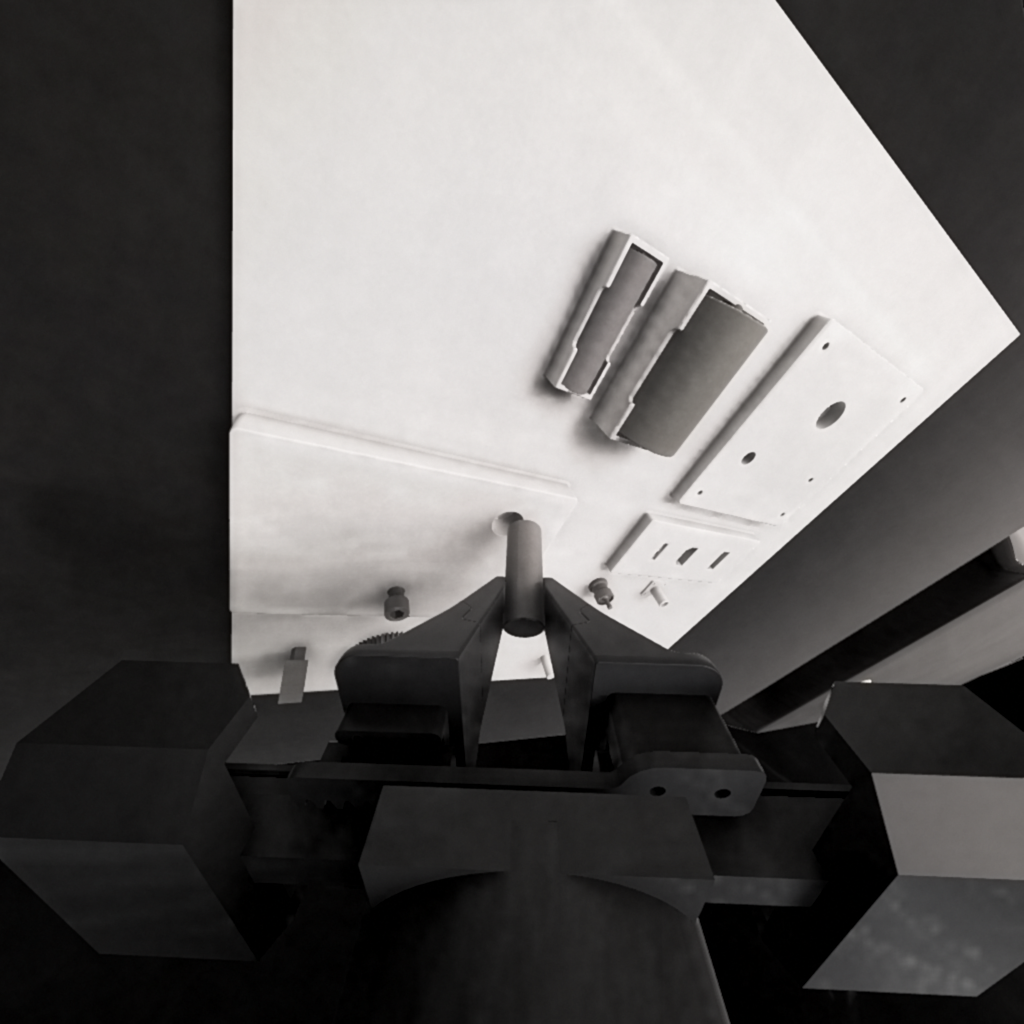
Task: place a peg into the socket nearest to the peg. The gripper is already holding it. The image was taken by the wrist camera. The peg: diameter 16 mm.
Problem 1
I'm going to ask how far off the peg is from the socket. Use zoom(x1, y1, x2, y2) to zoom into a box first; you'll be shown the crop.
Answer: zoom(410, 390, 630, 610)
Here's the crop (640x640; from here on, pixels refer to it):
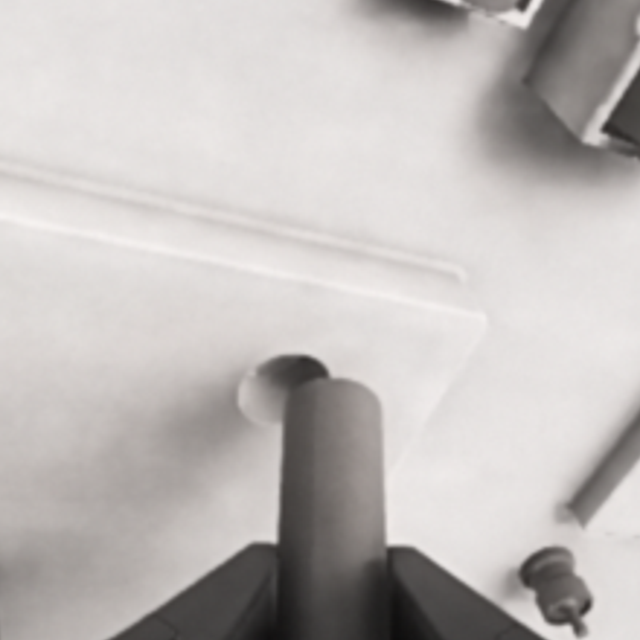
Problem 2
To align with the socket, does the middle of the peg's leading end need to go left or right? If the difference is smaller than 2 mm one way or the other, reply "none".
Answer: Left
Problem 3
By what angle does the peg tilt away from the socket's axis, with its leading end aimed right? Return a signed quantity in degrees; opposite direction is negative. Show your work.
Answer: Leading end at (333, 408)
30 mm back along its center line: (331, 568)
If it were straight, that would be at (393, 553)
The difference has a component of 62.6 px left
At about 7.07 px/mm, that's 62.6 / 7.07 = 8.9 mm
Its tail end leans asin(8.9 / 30) = 17° that way, so its leading end points right
Answer: 17
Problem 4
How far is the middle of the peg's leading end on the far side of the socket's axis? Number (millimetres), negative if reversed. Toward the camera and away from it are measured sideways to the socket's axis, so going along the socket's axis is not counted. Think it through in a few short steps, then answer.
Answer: Leading end at (333, 408), socket at (284, 390)
Gap along the axis ≈ 17.3 mm
Pushed straight in, it lands at (304, 340)
Its miss has a component of 39.5 px to the near side
Scale that way ≈ 4.06 px/mm
Offset = 39.5 / 4.06 = 9.7 mm
Answer: -9.7
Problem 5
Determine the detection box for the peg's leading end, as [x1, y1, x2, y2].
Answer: [283, 374, 382, 440]
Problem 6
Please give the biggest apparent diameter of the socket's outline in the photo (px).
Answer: 94 px
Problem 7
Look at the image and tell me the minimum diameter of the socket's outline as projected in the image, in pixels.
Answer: 65 px
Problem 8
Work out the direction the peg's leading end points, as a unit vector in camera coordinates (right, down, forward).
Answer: [0.03, -0.72, 0.69]
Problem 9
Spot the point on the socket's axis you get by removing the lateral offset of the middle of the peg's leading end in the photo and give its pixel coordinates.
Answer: (310, 459)
